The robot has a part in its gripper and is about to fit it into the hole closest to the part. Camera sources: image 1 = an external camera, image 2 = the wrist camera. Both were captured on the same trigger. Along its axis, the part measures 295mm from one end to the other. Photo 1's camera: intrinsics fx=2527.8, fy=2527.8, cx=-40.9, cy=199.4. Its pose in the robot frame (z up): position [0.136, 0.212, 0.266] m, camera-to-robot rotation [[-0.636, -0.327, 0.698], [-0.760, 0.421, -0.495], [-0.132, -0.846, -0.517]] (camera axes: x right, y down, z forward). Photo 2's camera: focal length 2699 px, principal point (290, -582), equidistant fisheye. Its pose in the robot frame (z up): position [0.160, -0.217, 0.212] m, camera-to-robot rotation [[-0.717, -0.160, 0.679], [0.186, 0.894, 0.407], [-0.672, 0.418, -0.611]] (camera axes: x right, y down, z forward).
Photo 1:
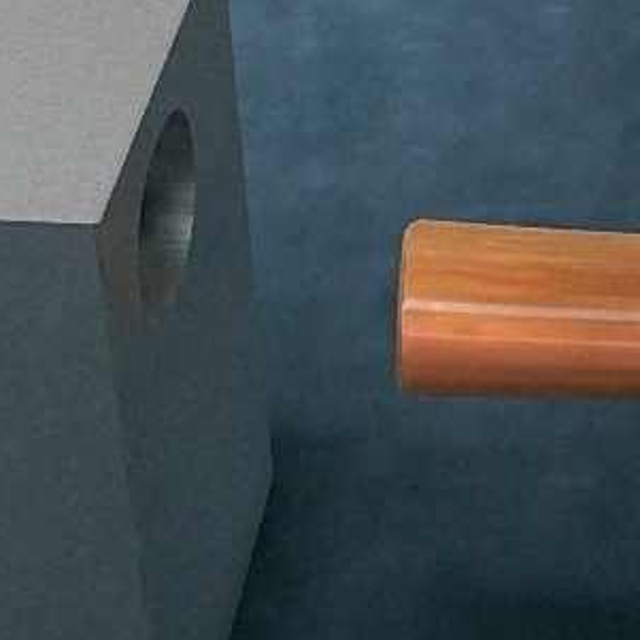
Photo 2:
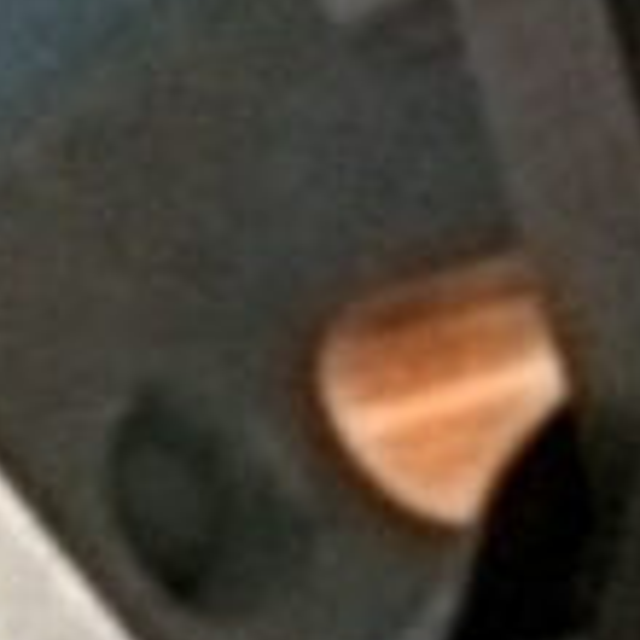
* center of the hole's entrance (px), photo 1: (167, 216)
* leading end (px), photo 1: (401, 308)
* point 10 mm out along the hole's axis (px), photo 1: (241, 219)
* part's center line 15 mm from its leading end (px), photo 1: (515, 312)
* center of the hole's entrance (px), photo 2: (208, 499)
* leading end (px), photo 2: (411, 410)
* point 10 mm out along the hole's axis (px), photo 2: (248, 497)
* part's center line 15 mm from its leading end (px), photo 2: (480, 388)
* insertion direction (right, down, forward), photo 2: [-0.49, 0.36, 0.79]
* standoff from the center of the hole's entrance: 30.4 mm
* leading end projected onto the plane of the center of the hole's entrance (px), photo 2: (280, 424)
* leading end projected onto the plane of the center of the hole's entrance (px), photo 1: (178, 296)
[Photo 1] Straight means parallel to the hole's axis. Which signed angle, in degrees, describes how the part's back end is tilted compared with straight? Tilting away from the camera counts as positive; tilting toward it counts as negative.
+5°
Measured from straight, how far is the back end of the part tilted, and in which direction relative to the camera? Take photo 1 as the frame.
5°, away from the camera
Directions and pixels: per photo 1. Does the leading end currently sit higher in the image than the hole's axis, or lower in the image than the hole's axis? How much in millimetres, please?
10.8 mm lower
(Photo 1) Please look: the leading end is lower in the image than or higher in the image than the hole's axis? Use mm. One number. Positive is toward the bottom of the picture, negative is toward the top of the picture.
10.8
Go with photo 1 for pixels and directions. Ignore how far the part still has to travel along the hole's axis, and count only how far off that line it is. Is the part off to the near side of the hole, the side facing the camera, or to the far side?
far
